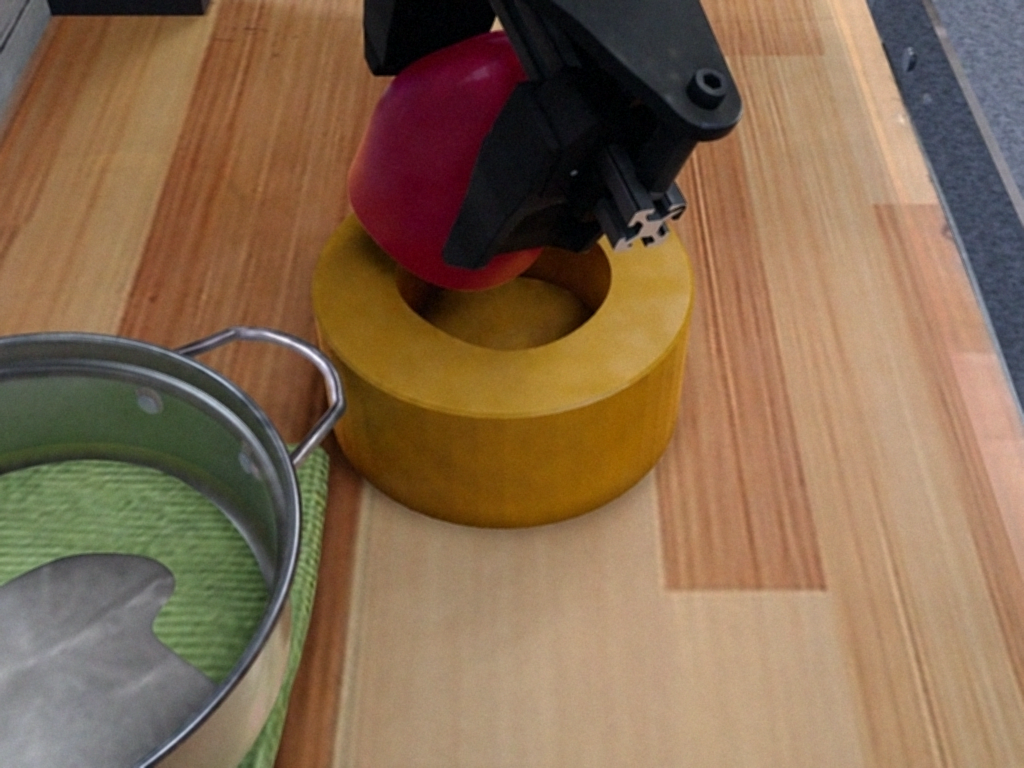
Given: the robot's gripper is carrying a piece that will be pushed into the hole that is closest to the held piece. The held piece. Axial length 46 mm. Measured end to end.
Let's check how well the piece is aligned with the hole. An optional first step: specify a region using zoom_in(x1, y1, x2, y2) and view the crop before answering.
zoom_in(220, 0, 810, 590)
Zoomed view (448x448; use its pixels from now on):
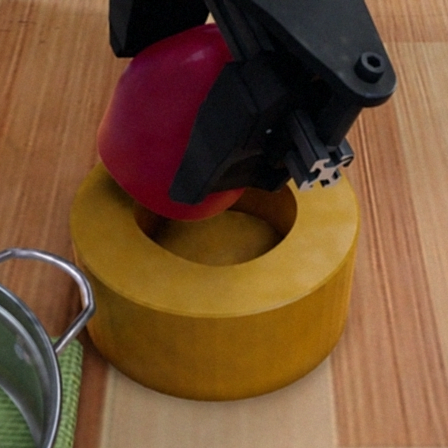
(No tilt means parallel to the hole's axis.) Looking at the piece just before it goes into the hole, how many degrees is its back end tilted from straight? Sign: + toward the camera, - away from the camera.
+12°
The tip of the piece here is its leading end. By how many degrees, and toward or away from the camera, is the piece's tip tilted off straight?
12 degrees, away from the camera.
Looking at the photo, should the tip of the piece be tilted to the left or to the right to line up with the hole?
To the right.
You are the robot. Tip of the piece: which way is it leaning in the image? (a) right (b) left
b
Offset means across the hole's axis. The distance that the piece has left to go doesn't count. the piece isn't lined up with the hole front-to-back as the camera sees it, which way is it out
back, away from the camera
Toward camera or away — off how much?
13.0 mm away from the camera.
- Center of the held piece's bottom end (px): (174, 156)
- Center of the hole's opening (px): (214, 208)
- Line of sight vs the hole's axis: 48°
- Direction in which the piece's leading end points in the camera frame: [-0.29, 0.51, 0.81]
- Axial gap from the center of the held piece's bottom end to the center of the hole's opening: 7.5 mm
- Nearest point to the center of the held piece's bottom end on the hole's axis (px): (214, 186)
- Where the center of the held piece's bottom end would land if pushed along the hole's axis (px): (175, 177)
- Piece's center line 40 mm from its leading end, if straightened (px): (167, 22)
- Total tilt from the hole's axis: 20°
